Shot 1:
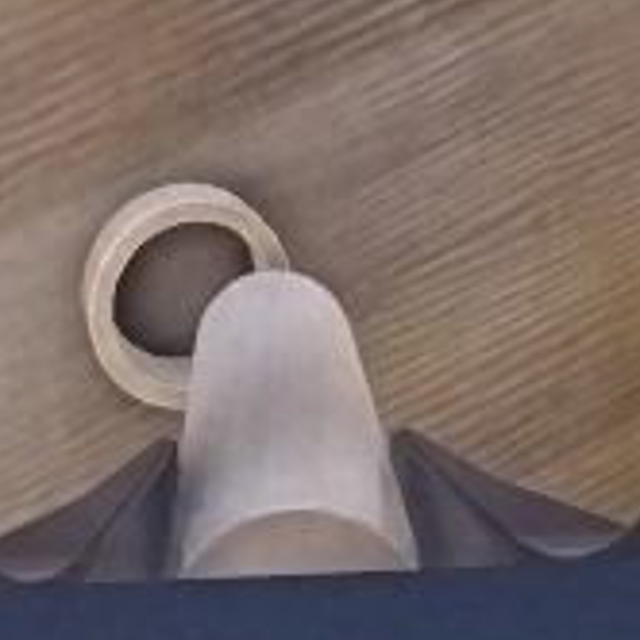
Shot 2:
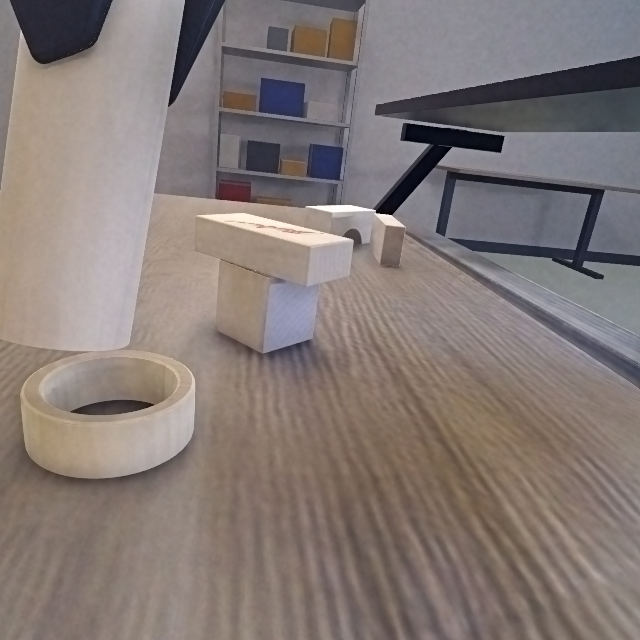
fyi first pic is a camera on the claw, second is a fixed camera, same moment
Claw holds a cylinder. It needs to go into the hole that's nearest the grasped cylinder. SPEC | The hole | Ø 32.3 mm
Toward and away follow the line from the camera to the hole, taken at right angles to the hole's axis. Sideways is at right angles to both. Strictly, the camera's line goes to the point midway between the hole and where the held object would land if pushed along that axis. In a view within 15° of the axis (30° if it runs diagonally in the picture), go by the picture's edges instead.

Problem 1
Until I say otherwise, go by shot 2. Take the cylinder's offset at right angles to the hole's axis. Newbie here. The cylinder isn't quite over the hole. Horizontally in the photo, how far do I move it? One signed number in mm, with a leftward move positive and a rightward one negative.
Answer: -11.3 mm

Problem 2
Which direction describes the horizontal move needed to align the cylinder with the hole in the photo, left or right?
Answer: Right

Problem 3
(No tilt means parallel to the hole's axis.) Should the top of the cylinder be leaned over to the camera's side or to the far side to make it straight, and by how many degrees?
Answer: To the camera's side, 10 degrees.

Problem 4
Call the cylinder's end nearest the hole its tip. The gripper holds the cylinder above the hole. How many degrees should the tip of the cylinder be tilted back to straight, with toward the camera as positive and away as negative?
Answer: -10°

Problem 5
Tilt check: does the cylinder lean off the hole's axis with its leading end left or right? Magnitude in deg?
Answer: 10° left

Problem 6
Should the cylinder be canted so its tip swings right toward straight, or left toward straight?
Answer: Right

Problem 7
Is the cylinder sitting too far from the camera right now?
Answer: No

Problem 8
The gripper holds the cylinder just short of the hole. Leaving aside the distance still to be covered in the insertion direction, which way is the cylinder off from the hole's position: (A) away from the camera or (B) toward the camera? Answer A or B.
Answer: B
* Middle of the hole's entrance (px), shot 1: x=193, y=303
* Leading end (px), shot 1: x=274, y=350
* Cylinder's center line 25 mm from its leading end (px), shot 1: x=278, y=403
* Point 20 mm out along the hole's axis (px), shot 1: x=214, y=339
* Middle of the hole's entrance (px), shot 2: x=113, y=380
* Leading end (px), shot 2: x=60, y=334
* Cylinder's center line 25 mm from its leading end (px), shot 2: x=76, y=226
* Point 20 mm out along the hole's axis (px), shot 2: x=111, y=308
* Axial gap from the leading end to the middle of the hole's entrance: 16.5 mm
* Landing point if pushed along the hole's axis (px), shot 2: x=64, y=397
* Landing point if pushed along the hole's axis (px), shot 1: x=253, y=320
